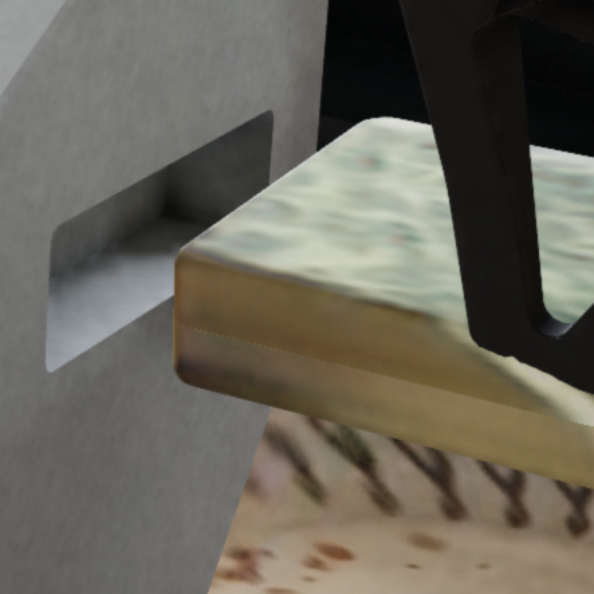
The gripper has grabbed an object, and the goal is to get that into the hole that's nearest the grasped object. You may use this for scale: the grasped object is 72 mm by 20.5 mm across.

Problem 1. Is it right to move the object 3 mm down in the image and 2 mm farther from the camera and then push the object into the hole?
No. Roll the object 3.5 degrees clockwise, as seen from its rear end. Then make that move, and push it straight in.
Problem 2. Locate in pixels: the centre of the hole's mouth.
[166, 233]
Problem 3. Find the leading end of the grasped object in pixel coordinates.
[270, 237]
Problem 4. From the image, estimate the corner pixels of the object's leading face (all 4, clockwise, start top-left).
[166, 252], [365, 113], [360, 225], [164, 376]
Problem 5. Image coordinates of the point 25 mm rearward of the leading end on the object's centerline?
[416, 270]
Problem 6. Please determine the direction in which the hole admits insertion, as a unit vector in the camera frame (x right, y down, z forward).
[-0.88, -0.21, 0.44]
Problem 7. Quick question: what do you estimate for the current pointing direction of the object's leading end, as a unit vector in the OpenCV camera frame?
[-0.87, -0.20, 0.45]
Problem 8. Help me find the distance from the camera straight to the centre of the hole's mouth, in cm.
44.7 cm
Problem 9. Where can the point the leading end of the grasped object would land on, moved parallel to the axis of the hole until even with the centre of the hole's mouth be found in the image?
[165, 213]
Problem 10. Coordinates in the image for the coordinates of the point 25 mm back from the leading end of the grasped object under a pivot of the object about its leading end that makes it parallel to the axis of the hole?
[416, 272]
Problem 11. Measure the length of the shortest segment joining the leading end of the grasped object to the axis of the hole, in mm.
4
